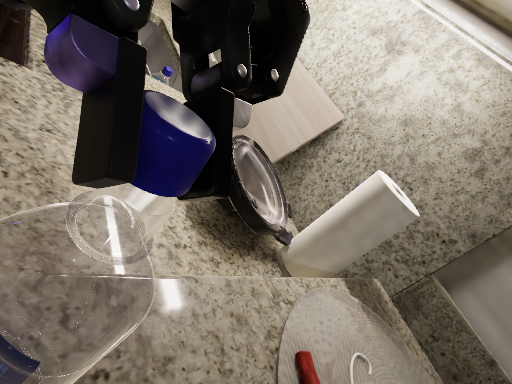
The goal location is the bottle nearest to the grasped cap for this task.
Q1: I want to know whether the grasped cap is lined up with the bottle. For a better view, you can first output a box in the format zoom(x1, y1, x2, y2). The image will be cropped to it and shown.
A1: zoom(40, 60, 230, 250)
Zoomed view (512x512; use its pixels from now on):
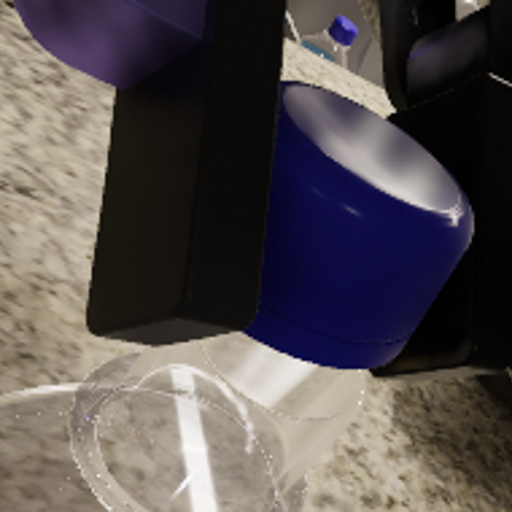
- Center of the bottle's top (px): (280, 348)
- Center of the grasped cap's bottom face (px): (291, 283)
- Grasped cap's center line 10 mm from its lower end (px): (331, 217)
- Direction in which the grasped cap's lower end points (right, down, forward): [-0.59, 0.72, 0.37]
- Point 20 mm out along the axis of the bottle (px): (372, 239)
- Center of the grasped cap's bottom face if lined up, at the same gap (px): (318, 302)
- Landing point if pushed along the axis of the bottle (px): (253, 330)

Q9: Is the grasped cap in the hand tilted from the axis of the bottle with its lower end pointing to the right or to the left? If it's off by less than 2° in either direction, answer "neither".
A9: Right

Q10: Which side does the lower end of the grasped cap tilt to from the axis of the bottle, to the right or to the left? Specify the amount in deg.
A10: 6° right
